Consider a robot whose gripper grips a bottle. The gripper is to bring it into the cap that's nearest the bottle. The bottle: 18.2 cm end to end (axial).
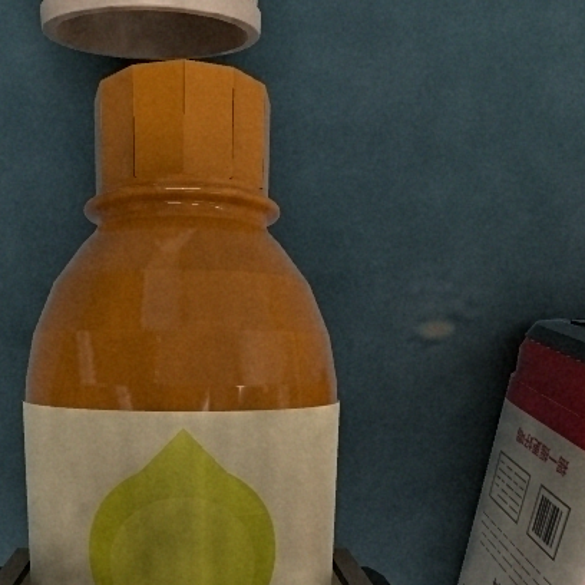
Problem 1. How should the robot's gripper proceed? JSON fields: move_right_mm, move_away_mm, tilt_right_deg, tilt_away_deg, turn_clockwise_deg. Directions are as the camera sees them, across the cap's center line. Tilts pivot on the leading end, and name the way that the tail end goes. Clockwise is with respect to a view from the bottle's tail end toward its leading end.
{"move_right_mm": -5.9, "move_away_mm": -1.4, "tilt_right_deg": 0, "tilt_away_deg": 14, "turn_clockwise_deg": 0}

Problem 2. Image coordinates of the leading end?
(182, 102)

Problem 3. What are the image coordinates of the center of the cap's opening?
(152, 37)

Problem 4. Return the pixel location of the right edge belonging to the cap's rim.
(248, 39)

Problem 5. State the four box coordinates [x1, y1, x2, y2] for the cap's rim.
[53, 10, 246, 57]

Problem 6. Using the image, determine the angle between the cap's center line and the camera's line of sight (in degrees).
79°

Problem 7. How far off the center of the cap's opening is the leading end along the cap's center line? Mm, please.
10.6 mm

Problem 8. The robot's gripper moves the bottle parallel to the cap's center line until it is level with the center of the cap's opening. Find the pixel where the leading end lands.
(182, 40)
